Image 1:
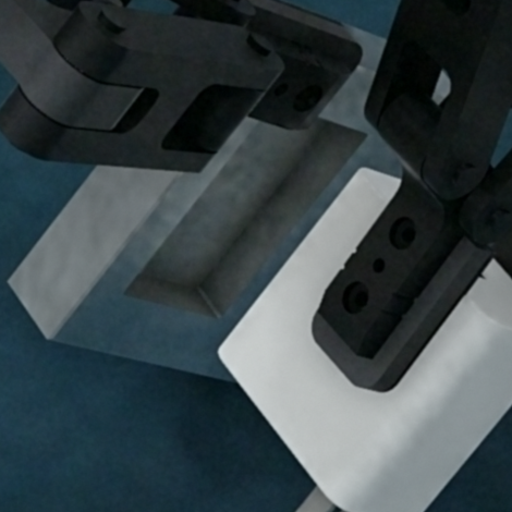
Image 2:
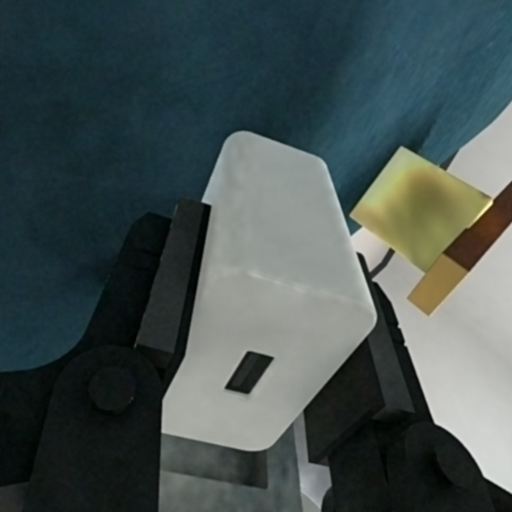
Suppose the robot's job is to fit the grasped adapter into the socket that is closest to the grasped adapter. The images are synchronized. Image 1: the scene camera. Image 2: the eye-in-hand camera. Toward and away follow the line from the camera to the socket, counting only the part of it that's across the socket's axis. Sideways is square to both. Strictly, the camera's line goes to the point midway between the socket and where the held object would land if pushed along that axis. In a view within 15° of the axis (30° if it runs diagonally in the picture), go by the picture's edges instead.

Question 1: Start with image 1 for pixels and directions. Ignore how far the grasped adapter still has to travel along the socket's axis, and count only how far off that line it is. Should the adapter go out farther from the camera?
No
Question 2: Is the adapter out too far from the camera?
Yes
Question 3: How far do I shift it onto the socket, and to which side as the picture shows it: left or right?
6 mm to the left
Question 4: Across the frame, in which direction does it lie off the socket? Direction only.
right
